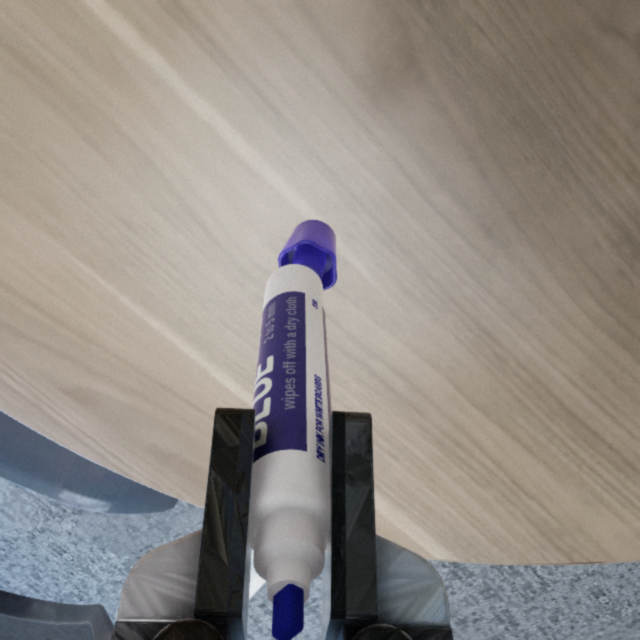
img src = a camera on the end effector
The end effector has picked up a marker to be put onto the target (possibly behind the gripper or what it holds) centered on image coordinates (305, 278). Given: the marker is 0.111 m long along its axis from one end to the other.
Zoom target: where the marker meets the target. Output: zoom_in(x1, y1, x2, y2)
zoom_in(230, 250, 350, 370)
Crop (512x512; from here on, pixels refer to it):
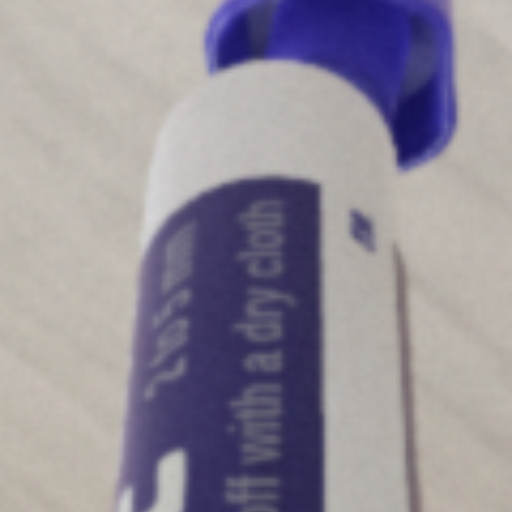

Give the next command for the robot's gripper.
Swing the marker's back end 6 degrees left, pivoting on its leading end. Move the marker 0.0025 m right and 0.0008 m to the near side. Then push it straight on.

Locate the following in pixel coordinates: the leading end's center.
(275, 168)

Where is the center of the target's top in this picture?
(323, 119)

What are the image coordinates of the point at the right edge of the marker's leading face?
(394, 190)

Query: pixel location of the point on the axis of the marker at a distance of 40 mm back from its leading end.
(268, 494)

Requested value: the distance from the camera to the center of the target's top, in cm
20.0 cm

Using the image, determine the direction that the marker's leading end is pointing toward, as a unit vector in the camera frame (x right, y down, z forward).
[-0.02, -0.51, 0.86]

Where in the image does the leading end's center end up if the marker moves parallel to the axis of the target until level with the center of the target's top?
(286, 121)

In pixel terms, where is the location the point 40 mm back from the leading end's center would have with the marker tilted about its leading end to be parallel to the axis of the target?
(196, 494)
